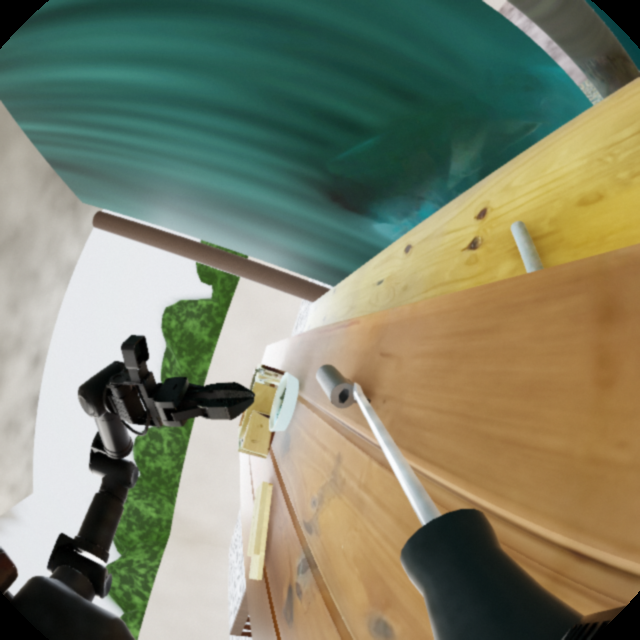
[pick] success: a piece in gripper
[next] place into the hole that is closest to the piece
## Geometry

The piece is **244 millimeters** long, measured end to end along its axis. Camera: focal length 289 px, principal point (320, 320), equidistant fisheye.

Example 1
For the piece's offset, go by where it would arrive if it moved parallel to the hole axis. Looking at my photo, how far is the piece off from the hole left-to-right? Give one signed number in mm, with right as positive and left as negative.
+7.6 mm
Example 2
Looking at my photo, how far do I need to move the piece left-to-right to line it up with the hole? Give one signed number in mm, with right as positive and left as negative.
-7.6 mm
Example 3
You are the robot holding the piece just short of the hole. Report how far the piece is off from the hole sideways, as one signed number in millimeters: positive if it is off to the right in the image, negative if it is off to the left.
+7.6 mm
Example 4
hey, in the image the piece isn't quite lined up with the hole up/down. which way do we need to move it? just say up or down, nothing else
down
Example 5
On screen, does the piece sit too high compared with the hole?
Yes
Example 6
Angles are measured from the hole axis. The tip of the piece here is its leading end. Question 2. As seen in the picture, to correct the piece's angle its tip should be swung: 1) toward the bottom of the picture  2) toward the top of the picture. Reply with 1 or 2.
2
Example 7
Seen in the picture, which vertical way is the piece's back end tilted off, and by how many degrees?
Up, 3°
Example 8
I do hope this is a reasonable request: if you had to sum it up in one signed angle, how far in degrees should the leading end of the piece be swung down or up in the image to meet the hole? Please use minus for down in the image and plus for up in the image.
+3°
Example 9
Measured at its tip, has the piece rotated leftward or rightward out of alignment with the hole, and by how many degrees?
Rightward, 9°
